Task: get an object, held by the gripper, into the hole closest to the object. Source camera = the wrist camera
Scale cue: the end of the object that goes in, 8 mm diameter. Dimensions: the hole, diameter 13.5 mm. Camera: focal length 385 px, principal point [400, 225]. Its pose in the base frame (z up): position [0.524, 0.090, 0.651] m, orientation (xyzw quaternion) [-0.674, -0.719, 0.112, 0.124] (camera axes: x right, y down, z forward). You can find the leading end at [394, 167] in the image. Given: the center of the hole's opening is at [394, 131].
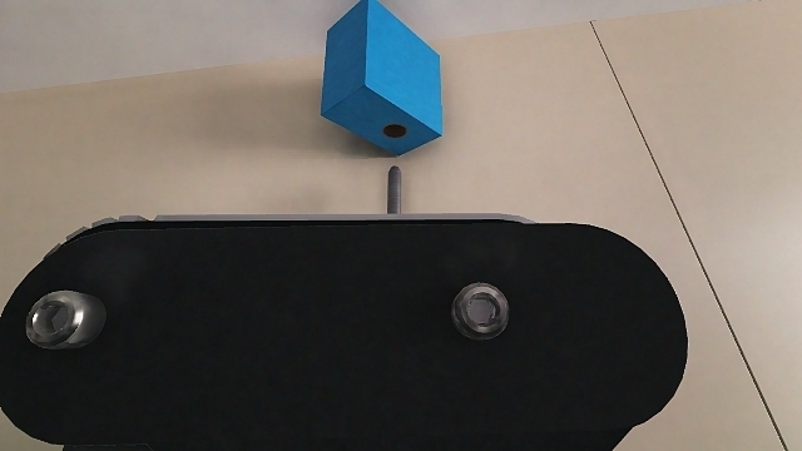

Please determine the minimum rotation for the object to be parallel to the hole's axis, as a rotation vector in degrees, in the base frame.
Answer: [0, 6, 0]
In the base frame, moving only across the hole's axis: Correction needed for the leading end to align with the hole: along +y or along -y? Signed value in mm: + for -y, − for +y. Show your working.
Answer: Move right ≈ -0.2 mm, along [-0.06, 1.00, 0.01]
Move to the far side ≈ -2.8 mm, along [0.00, 0.01, -1.00]
y: -0.2 × 1.0 + -2.8 × 0.01 = -0.2 mm
So: +0.2
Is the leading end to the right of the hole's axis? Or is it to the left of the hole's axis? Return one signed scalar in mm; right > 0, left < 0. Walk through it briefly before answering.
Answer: Leading end at [394, 167], hole at [394, 131]
Gap along the axis ≈ 22.9 mm
Pushed straight in, it lands at [395, 133]
Its miss has a component of 0.4 px right
Scale that way ≈ 1.67 px/mm
Offset = 0.4 / 1.67 = 0.2 mm
So: +0.2
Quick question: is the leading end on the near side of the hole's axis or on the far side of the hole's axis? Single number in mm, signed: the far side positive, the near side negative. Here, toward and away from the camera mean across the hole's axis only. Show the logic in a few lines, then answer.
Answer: Leading end at [394, 167], hole at [394, 131]
Gap along the axis ≈ 22.9 mm
Pushed straight in, it lands at [395, 133]
Its miss has a component of 2.6 px to the far side
Scale that way ≈ 0.93 px/mm
Offset = 2.6 / 0.93 = 2.8 mm
So: +2.8
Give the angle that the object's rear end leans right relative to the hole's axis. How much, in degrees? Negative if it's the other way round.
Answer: 0
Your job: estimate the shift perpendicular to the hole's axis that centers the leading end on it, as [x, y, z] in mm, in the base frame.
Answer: [0.0, -0.3, 2.8]
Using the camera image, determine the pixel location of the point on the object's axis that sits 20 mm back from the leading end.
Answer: [394, 197]
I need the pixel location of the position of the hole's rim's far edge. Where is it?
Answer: [394, 137]
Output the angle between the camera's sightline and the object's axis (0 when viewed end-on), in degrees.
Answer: 56°
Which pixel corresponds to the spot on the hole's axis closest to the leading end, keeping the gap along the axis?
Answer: [394, 165]
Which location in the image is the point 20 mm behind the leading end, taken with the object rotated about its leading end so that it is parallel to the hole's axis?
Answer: [394, 199]
